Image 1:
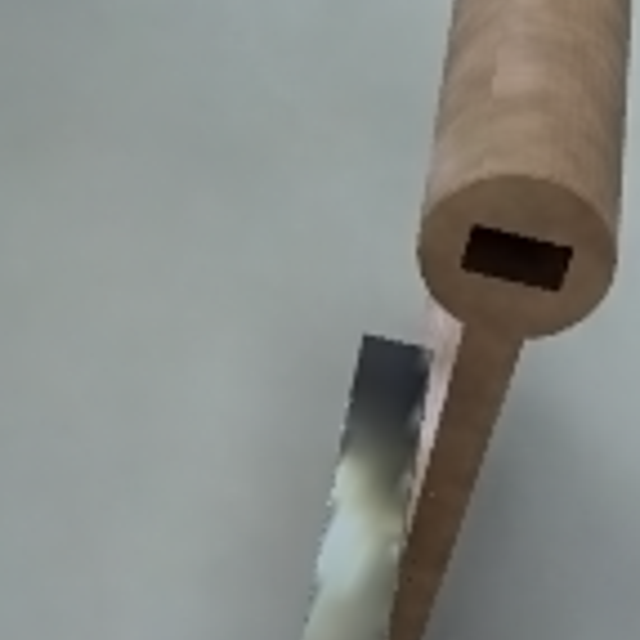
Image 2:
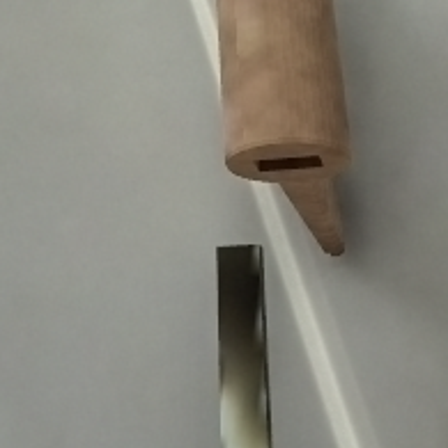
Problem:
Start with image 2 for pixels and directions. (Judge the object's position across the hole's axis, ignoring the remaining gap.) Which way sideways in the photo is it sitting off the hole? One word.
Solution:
left
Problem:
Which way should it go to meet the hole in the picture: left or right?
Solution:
Right
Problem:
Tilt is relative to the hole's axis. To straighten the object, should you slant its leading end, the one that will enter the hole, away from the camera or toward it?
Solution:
toward
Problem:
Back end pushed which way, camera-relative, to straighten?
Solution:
Away from the camera.
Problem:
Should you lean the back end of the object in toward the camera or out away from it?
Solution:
away
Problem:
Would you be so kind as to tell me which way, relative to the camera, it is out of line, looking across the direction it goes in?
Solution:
Away from the camera
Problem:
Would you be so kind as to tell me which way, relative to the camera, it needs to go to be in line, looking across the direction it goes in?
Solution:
Toward the camera
